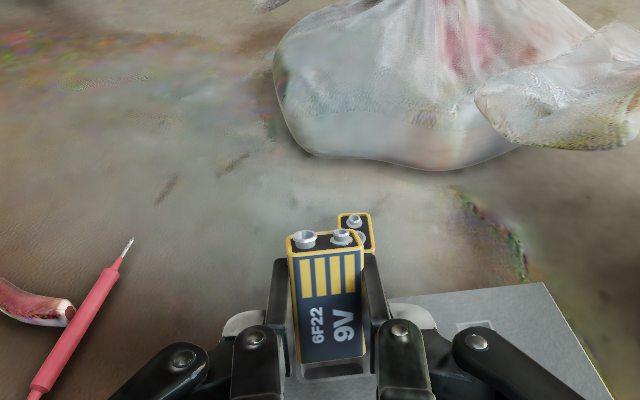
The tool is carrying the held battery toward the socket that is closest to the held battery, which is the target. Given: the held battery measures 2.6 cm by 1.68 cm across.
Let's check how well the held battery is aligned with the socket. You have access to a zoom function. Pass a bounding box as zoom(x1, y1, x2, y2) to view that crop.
zoom(170, 130, 440, 400)
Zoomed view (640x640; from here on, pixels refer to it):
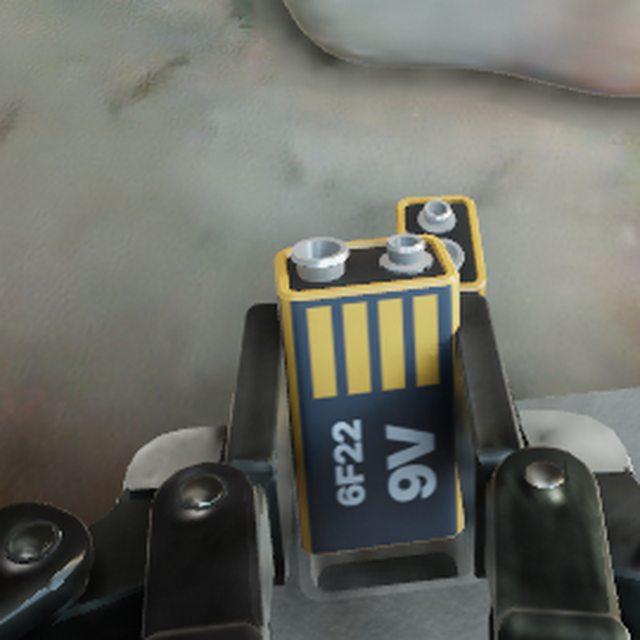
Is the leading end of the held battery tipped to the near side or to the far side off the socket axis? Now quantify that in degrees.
22.9 degrees to the near side
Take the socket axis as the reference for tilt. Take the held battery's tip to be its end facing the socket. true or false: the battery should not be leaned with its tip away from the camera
false
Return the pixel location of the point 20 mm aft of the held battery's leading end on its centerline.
(371, 408)
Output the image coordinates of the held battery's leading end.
(377, 512)
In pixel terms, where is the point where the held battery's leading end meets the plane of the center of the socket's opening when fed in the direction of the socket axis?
(378, 533)
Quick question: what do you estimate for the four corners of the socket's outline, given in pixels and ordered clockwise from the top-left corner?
(305, 491), (459, 474), (479, 574), (312, 594)
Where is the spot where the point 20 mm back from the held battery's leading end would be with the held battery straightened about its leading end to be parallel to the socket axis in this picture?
(374, 447)
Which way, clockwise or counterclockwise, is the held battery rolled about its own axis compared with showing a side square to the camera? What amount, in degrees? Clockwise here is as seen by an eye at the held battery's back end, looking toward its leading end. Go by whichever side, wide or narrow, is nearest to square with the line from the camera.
6.1 degrees counterclockwise
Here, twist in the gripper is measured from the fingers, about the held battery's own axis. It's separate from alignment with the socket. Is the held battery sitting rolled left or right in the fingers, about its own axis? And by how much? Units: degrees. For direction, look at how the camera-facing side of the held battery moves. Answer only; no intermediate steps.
6.7 degrees right
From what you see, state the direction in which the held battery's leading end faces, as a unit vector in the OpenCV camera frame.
[0.05, 0.94, 0.34]
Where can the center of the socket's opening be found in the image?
(389, 531)
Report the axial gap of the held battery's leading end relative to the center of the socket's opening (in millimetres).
7
